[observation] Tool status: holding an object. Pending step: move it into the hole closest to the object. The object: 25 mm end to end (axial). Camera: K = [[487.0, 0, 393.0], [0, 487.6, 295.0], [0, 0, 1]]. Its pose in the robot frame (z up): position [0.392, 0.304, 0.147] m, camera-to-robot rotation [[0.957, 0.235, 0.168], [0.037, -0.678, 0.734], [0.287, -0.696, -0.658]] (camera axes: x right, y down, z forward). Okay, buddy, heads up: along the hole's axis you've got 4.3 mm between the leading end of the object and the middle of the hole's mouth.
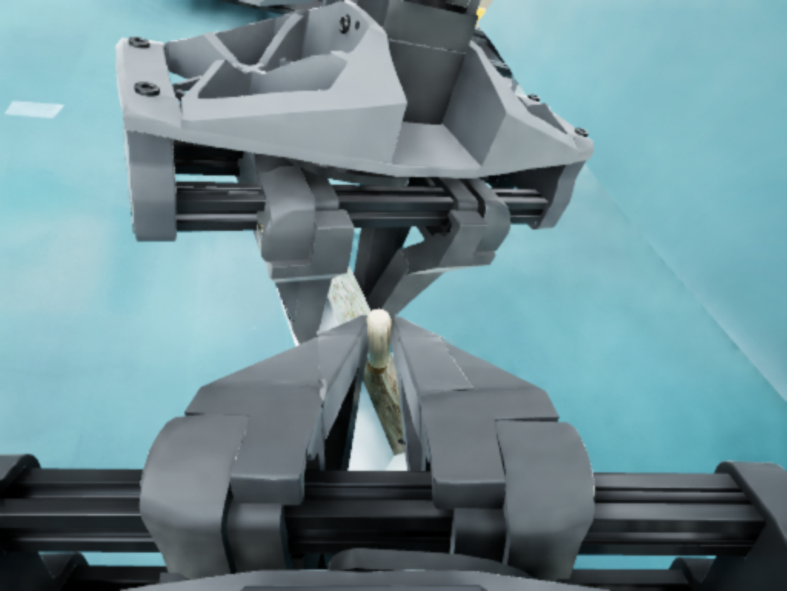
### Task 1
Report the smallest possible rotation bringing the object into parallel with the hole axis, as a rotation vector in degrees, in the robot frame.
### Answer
[-3, 16, 0]

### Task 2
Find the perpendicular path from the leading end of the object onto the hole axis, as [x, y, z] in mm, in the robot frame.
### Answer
[0.2, 2.0, 0.0]

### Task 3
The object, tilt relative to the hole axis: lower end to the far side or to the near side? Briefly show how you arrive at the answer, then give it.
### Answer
Lower end at (379, 361)
20 mm back along its center line: (378, 325)
If it were straight, that would be at (395, 325)
The difference has a component of 4.8 px to the near side
At about 2.13 px/mm, that's 4.8 / 2.13 = 2.3 mm
Its top leans asin(2.3 / 20) = 7° that way, so its lower end points to the far side
=> far side

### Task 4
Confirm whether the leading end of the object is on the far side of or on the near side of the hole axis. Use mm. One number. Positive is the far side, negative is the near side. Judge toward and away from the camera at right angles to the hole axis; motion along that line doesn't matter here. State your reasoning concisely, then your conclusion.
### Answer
Lower end at (379, 361), hole at (377, 364)
Gap along the axis ≈ 4.3 mm
Pushed straight in, it lands at (376, 368)
Its miss has a component of 4.2 px to the near side
Scale that way ≈ 2.1 px/mm
Offset = 4.2 / 2.1 = 2.0 mm
=> -2.0

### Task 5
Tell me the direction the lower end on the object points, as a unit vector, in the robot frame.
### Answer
[0.27, 0.04, -0.96]

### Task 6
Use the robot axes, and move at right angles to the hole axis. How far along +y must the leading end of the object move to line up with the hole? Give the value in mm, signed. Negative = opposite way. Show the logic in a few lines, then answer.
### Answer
Move right ≈ -0.3 mm, along [0.97, -0.26, 0.00]
Move to the far side ≈ 2.0 mm, along [0.26, 0.97, 0.00]
y: -0.3 × -0.26 + 2.0 × 0.97 = 2.0 mm
=> 2.0

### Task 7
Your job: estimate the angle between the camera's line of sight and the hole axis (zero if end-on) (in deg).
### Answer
41 degrees

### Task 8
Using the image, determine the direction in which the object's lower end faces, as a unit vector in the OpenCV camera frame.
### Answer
[-0.02, 0.70, 0.71]
